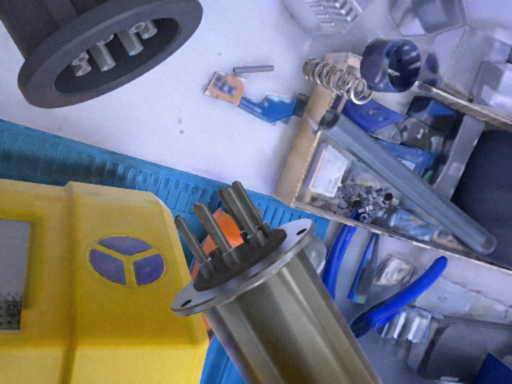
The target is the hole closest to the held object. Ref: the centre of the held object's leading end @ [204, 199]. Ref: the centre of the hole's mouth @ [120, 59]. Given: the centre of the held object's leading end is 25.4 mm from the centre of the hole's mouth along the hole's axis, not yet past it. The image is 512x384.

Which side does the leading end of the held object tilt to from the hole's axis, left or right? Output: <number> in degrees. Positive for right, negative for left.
-1
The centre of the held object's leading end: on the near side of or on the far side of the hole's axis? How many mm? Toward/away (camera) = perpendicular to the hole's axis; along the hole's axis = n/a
far side, 7.4 mm
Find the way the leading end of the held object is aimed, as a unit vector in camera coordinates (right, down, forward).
[-0.51, -0.86, -0.08]
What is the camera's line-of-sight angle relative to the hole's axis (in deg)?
73°
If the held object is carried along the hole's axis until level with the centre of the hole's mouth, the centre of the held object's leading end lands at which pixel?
[127, 70]
